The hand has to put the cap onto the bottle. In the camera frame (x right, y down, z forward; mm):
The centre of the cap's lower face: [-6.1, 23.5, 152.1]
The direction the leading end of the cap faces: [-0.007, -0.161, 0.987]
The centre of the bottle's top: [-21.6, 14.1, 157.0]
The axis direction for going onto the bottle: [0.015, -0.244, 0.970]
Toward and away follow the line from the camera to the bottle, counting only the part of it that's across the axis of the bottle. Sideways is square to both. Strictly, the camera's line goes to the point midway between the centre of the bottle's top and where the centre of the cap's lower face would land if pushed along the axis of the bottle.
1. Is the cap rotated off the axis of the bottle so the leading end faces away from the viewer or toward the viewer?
Away
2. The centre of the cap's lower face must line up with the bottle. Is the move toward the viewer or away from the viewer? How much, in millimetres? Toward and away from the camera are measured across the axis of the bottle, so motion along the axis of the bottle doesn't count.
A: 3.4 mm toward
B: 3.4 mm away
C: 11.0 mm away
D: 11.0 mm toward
A
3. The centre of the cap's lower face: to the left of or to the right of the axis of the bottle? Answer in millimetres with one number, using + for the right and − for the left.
+17.2
